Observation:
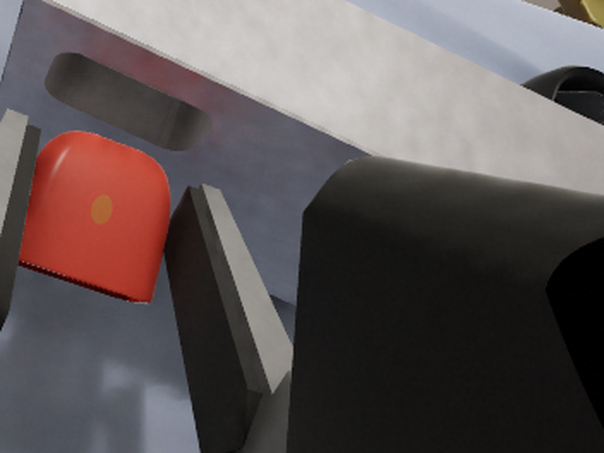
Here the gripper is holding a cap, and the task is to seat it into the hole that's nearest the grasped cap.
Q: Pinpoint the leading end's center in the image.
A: (111, 145)
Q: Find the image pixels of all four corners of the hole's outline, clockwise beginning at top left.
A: (59, 43), (223, 120), (181, 157), (39, 92)
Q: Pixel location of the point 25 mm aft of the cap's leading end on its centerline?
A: (71, 277)
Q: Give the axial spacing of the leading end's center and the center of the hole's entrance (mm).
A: 7 mm
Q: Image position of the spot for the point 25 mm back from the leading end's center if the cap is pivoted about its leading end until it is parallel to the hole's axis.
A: (63, 271)
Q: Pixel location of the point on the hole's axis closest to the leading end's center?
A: (113, 136)
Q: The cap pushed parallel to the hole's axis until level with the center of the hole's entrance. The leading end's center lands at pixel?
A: (122, 115)
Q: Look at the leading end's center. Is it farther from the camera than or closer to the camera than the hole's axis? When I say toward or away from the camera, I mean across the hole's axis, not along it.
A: Farther
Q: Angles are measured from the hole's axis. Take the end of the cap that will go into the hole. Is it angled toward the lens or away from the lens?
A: Toward the lens
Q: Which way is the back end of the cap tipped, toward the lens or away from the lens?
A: Away from the lens
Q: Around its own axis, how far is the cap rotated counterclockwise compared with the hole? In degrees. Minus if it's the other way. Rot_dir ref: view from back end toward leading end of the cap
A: -2.5
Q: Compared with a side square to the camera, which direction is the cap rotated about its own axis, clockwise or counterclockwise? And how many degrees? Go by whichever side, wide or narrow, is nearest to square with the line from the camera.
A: Clockwise, 11.6°
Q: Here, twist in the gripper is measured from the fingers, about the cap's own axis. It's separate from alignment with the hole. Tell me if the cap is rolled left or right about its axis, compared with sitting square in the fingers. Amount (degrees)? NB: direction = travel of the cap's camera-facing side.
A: Left, 1.6°
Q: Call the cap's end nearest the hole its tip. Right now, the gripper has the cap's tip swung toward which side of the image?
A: Left
